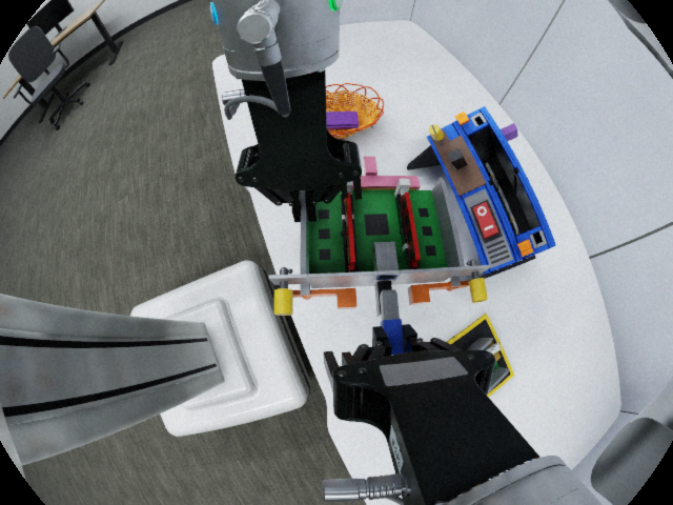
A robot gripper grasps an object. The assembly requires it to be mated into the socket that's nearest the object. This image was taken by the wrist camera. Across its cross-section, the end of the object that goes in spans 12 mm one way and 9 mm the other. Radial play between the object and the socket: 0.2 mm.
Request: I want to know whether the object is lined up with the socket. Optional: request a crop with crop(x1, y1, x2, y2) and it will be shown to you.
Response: crop(310, 230, 430, 350)
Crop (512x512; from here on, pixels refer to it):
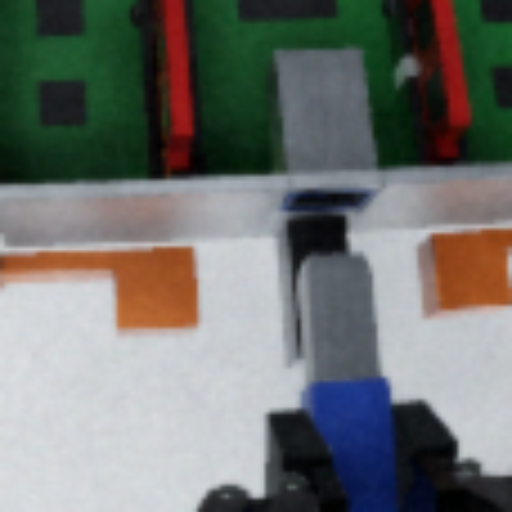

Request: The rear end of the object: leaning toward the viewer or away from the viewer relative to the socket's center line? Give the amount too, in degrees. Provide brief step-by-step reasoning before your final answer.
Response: If it were straight, the object would be seen about 79° from end-on
It's seen about 77° from end-on
Its rear end leans 79 - 77 = 2° toward the viewer, so its leading end points away from the viewer
So: Toward, 2°
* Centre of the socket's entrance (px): (327, 201)
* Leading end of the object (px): (332, 258)
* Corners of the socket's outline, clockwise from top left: (298, 195), (367, 192), (355, 206), (289, 209)
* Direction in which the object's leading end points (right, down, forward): [-0.04, -0.93, 0.37]
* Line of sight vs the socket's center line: 76°
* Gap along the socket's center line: 11.7 mm
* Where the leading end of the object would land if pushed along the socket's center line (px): (326, 196)
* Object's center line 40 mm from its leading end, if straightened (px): (348, 479)
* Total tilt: 1°
